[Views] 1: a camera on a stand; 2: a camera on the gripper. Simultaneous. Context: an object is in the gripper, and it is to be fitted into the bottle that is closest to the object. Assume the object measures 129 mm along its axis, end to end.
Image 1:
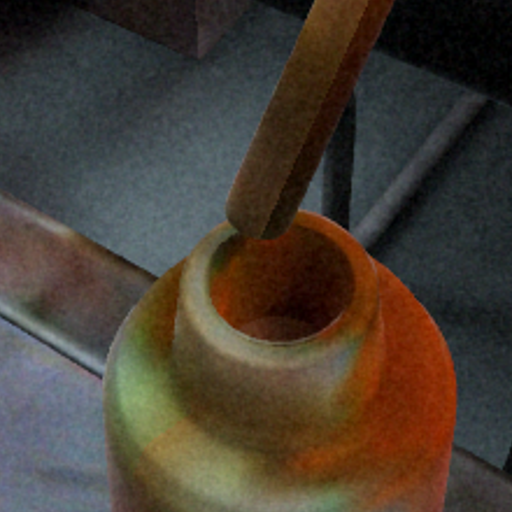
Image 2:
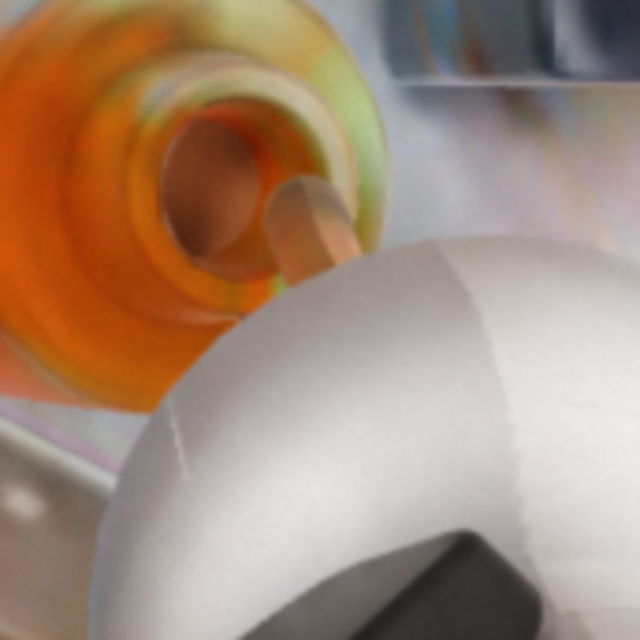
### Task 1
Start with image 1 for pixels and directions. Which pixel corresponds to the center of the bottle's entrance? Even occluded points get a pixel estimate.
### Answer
(278, 281)

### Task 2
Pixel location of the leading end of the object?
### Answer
(255, 220)

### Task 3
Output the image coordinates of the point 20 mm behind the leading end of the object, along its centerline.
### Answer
(314, 51)

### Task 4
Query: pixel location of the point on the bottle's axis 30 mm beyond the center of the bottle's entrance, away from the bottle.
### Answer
(284, 61)

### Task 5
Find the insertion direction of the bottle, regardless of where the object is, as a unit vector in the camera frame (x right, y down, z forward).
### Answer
[0.12, 0.52, 0.85]

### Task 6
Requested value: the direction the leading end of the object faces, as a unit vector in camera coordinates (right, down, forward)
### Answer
[-0.14, 0.62, 0.77]

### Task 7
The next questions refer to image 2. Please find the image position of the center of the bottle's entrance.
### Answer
(246, 189)

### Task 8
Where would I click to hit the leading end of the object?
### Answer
(303, 215)

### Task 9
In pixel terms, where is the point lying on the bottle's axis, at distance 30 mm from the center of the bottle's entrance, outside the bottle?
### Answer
(374, 195)

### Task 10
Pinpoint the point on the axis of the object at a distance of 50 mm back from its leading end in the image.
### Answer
(378, 369)

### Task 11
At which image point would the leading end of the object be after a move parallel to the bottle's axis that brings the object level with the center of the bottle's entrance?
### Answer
(275, 213)

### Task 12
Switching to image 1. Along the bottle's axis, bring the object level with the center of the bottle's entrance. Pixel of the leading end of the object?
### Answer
(255, 264)

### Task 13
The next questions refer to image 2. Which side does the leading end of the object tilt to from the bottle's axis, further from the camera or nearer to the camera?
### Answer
Further

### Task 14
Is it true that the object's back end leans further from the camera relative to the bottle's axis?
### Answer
No

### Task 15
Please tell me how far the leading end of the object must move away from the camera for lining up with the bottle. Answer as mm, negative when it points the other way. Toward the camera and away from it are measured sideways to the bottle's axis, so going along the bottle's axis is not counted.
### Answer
-2.7

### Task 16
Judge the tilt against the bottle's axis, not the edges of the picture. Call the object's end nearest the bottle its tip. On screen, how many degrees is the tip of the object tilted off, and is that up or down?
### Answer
10°, up

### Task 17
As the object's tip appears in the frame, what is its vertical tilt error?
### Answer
Tip tilted up

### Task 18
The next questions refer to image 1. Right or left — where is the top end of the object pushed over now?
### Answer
It is pushed over to the right.

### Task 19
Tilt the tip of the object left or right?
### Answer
Right
